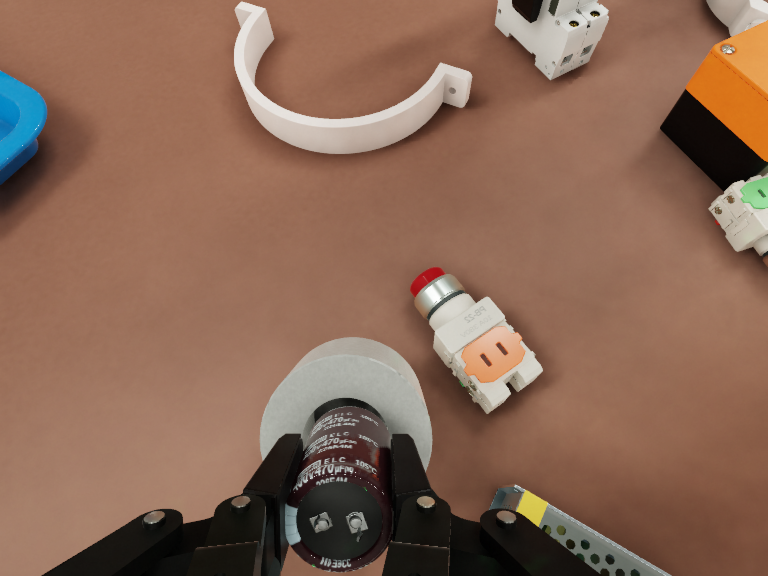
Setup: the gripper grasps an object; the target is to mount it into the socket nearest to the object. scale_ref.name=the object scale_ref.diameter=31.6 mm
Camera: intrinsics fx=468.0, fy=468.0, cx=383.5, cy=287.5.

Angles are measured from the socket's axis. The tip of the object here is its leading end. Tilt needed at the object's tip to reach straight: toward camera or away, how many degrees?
Away, 4°

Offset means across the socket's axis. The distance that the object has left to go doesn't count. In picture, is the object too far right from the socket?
Yes

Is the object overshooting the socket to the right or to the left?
right

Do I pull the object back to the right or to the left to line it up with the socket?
left

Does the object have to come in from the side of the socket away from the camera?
No

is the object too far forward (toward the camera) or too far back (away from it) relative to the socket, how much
too far forward, 0.7 mm

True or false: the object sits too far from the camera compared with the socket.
False
